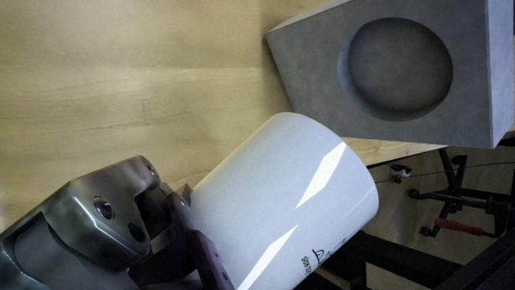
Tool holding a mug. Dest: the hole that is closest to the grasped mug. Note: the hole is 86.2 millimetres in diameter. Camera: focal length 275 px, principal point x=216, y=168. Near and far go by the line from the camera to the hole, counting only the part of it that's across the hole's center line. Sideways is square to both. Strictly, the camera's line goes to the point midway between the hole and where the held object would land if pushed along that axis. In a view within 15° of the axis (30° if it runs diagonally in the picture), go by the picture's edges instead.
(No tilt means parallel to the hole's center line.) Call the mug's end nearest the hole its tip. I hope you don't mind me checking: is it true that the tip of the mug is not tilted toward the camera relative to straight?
No

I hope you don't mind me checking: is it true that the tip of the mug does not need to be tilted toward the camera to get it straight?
Yes

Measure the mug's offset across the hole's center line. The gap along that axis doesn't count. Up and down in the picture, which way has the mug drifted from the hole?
Down

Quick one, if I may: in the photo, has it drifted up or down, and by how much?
Down, 14 mm

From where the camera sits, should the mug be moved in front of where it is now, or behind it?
behind
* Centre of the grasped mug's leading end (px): x=314, y=168
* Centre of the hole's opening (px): x=386, y=75
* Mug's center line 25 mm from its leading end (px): x=286, y=193
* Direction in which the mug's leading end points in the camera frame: [0.76, -0.61, 0.22]
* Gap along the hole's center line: 112 mm
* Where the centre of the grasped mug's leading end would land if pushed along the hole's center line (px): x=407, y=80
